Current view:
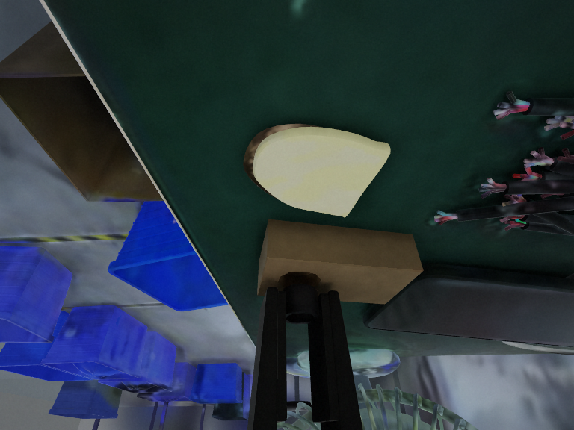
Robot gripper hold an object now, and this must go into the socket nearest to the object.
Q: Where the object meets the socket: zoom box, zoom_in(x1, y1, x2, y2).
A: zoom_in(270, 220, 370, 320)
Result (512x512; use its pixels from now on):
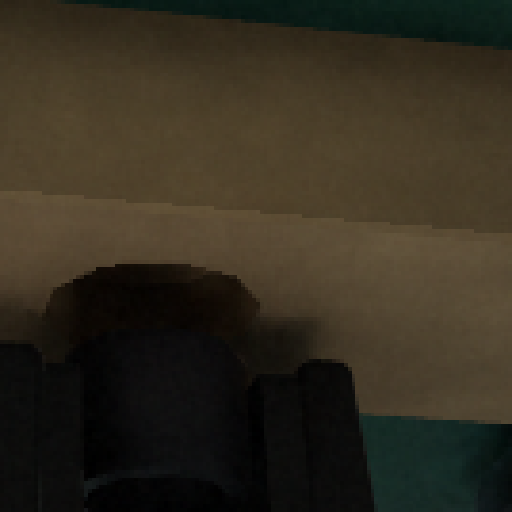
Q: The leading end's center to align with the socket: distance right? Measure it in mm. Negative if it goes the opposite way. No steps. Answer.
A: 0.2
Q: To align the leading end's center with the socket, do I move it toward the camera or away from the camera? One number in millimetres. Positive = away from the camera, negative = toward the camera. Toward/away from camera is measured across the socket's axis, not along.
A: -3.9
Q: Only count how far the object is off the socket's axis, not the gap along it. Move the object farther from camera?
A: No
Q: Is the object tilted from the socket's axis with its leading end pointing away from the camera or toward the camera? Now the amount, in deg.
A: 0.1° away
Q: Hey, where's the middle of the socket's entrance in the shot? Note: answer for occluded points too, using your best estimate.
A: [151, 311]
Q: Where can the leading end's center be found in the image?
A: [150, 365]
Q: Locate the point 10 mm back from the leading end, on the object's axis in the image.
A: [155, 491]
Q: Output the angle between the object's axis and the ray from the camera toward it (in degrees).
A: 66.4
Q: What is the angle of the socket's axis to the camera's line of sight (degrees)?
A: 64.6
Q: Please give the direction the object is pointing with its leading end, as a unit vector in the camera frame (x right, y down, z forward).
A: [-0.02, -0.79, 0.61]
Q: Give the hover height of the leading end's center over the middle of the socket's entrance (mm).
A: 2.7
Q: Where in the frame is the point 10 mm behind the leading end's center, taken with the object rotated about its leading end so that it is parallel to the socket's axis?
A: [153, 491]
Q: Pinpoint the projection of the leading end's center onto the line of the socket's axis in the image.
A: [152, 344]
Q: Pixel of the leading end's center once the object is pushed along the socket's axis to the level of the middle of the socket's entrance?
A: [149, 333]
